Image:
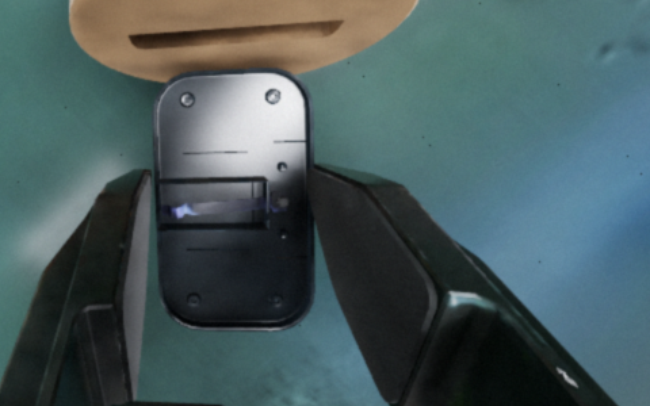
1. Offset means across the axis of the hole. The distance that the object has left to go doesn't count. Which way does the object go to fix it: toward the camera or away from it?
Toward the camera, 16.1 mm.
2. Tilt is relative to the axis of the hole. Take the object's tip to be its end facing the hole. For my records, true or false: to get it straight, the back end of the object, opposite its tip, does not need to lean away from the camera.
True
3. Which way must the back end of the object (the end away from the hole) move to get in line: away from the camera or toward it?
Toward it
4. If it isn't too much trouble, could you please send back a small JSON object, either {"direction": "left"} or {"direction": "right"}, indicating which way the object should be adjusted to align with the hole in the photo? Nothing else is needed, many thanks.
{"direction": "right"}
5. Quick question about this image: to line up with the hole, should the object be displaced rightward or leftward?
It should be displaced rightward.
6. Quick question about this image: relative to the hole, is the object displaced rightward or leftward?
It's displaced leftward.
